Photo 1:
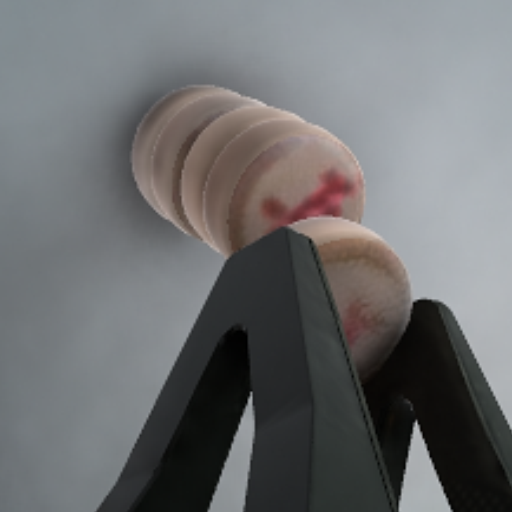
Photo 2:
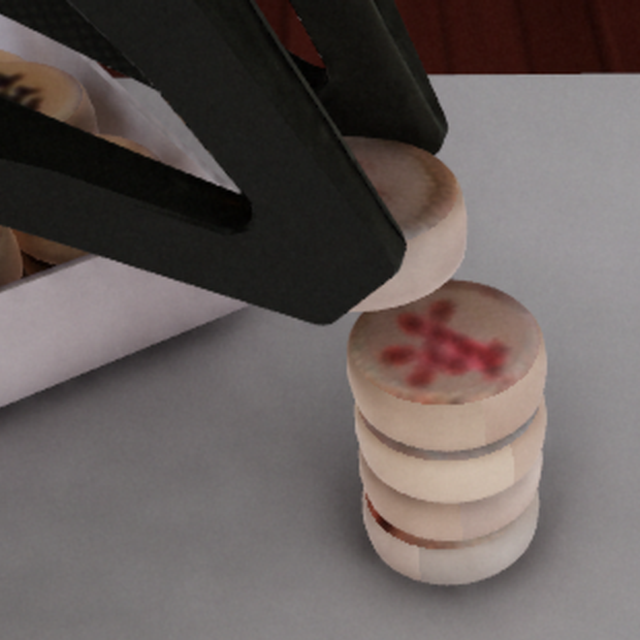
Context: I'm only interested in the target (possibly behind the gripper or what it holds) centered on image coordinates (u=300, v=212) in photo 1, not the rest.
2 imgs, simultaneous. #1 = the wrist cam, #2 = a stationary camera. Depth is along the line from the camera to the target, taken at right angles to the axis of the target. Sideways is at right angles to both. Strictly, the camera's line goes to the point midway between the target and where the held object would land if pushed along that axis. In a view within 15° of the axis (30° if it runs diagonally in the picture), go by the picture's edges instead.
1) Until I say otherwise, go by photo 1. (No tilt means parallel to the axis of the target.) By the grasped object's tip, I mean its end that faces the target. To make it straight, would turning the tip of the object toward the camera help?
Yes

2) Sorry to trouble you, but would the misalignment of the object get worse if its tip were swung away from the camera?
Yes

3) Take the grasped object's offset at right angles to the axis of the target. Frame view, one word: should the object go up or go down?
up

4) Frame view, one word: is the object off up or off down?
down
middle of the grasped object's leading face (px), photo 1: [308, 295]
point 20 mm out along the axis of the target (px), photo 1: [368, 257]
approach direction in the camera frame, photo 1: [-0.53, -0.37, 0.76]
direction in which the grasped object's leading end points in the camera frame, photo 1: [-0.48, -0.37, 0.79]
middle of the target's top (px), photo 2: [446, 335]
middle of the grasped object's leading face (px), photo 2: [361, 254]
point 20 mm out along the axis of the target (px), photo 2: [435, 215]
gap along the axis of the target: 12 mm
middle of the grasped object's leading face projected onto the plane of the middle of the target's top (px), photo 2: [372, 327]
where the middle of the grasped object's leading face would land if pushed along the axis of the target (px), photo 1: [269, 265]

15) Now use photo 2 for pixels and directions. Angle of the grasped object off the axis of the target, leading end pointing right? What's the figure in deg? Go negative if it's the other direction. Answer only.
0
